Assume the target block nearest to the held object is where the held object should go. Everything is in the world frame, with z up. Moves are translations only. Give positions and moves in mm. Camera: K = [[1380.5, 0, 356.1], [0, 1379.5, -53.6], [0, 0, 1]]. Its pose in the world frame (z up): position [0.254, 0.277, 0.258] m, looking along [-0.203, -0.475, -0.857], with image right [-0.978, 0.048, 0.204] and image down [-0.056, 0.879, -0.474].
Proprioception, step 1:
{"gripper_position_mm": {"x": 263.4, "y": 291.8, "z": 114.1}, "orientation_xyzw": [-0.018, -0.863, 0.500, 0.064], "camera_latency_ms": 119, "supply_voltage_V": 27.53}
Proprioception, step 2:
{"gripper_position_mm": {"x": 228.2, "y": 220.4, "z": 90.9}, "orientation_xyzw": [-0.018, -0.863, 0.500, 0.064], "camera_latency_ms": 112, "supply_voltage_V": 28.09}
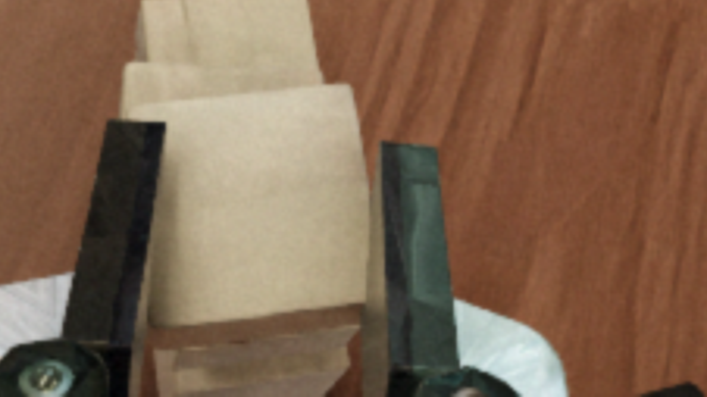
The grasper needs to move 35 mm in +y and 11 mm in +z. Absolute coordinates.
{"x": 228.2, "y": 255.4, "z": 101.9}
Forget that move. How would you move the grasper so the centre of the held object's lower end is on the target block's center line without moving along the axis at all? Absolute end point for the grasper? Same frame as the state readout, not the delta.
{"x": 230.6, "y": 209.0, "z": 90.9}
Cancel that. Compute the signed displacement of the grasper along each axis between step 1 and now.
{"x": -35.2, "y": -71.4, "z": -23.2}
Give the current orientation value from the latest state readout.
[-0.018, -0.863, 0.500, 0.064]
